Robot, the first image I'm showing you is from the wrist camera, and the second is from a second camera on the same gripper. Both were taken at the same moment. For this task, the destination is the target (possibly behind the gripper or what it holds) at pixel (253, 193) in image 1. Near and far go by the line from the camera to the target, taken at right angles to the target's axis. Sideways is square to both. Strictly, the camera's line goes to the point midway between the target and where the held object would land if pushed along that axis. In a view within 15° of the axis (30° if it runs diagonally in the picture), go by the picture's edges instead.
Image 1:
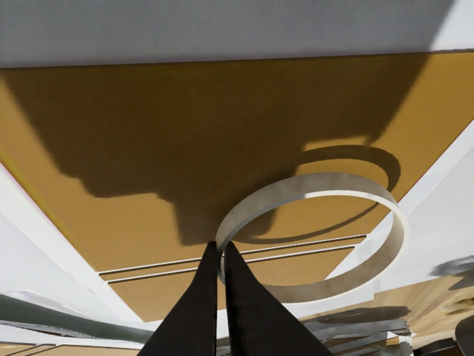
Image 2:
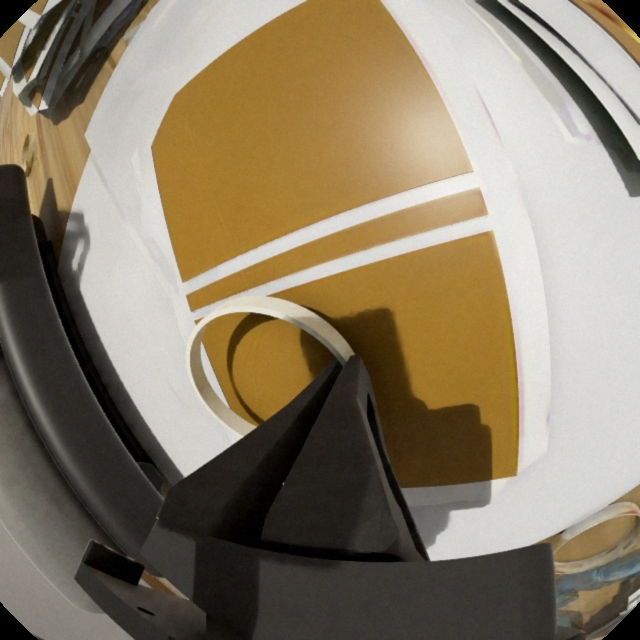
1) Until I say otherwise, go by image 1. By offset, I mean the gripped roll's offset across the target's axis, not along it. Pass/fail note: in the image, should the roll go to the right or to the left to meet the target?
To the left

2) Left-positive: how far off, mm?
-15.7 mm

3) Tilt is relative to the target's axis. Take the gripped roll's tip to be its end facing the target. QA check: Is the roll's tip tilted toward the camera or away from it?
The tip is tilted 13° away from the camera.

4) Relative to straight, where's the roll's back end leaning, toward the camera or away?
It's leaning toward the camera.
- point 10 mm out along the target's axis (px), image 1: x=258, y=215

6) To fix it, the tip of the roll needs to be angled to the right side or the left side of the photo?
It needs to be angled to the left side.

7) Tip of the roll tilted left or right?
Right
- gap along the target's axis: 13.5 mm
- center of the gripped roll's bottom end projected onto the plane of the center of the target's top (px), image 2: x=287, y=367
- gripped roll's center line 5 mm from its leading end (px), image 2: x=269, y=387
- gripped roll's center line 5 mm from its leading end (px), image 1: x=308, y=250
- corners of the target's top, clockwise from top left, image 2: x=191, y=320, x=493, y=228, x=518, y=477, x=265, y=480
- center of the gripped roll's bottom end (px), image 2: x=273, y=380
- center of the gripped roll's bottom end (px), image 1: x=305, y=241
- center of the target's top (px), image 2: x=345, y=403
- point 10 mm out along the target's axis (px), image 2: x=337, y=415
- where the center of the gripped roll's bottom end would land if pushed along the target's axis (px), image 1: x=297, y=215
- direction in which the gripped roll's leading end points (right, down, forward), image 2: [0.24, -0.45, 0.86]

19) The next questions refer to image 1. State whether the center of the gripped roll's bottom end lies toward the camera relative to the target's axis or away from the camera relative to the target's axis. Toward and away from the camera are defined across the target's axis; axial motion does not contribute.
away

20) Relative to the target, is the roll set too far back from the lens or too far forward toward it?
Too far back from the lens, 28.4 mm.

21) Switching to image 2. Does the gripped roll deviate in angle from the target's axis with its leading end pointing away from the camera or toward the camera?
toward
